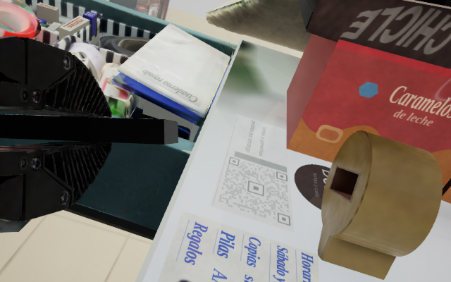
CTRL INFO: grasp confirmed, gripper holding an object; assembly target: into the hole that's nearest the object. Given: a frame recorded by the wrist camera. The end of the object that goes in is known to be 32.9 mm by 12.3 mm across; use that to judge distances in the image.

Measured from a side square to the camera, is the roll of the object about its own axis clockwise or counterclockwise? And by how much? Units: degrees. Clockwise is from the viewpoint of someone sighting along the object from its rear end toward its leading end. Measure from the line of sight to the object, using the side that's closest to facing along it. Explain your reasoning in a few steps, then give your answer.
Across its leading end, its midline runs from (172, 143) to (173, 120)
Square to the camera, that would run from (172, 143) to (173, 120)
So it's rolled about 0°
Final answer: 0°

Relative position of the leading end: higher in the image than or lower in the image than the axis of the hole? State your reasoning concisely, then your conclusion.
Leading end at (173, 132), hole at (342, 182)
Gap along the axis ≈ 93.9 mm
Pushed straight in, it lands at (343, 185)
Its miss has a component of 3.4 px toward the bottom of the picture
Scale that way ≈ 1.89 px/mm
Offset = 3.4 / 1.89 = 1.8 mm
Final answer: lower

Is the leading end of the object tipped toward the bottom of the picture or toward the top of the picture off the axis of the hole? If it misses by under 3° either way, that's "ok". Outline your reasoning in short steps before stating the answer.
Leading end at (173, 132)
50 mm back along its center line: (82, 129)
If it were straight, that would be at (83, 104)
The difference has a component of 24.8 px toward the bottom of the picture
At about 1.86 px/mm, that's 24.8 / 1.86 = 13.3 mm
Its rear end leans asin(13.3 / 50) = 15° that way, so its leading end points toward the top of the picture
Final answer: up

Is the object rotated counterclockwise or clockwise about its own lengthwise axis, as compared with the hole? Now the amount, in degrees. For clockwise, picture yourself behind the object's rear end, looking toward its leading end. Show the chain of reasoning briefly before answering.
Across its leading end, its midline runs from (172, 143) to (173, 120)
Matched to the hole, that would run from (172, 143) to (173, 120)
So it's rolled about 0°
Final answer: 0°

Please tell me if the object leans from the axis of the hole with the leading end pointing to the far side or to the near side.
near side
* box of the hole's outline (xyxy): [329, 166, 358, 200]
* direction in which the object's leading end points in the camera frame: [1.00, 0.03, -0.08]
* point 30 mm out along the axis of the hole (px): (288, 165)
